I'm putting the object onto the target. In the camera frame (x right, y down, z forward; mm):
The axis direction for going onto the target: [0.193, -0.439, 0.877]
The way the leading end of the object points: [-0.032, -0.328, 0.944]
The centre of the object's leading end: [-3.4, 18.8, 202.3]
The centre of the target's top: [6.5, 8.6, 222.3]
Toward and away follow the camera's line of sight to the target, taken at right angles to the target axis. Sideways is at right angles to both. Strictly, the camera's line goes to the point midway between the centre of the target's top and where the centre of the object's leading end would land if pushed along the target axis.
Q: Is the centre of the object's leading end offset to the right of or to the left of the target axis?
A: left
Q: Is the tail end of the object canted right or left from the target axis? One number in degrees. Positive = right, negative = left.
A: 10
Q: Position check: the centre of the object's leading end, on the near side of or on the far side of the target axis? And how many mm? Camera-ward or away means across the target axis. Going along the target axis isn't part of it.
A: far side, 1.8 mm
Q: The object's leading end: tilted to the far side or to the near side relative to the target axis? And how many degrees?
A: far side, 11°
